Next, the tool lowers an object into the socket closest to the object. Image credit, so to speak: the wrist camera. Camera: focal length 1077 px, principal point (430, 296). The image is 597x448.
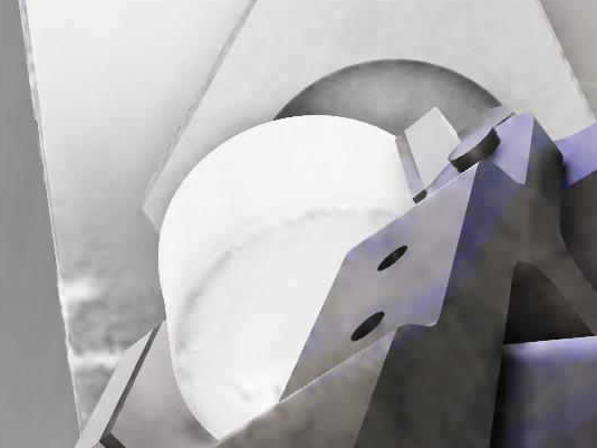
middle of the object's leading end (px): (310, 253)
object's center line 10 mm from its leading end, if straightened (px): (310, 279)
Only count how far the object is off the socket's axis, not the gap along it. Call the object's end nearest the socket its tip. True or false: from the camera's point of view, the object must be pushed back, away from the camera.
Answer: False
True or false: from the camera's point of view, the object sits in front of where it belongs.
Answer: False
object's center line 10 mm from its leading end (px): (321, 291)
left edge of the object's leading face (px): (160, 279)
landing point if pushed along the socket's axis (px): (310, 241)
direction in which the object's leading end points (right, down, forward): [-0.23, -0.52, 0.82]
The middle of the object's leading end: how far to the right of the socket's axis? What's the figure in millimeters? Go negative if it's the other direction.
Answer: -12
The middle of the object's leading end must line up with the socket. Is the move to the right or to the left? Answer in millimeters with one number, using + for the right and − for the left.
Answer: 12
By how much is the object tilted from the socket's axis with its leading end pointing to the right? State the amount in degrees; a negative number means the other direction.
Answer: -7
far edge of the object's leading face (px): (323, 372)
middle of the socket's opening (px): (394, 209)
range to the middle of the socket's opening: 15.3 cm
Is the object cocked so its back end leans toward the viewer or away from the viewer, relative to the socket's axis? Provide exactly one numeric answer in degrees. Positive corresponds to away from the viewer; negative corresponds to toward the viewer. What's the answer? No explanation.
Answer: 11
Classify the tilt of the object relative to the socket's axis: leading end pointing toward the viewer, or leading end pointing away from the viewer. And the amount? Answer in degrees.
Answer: toward, 11°
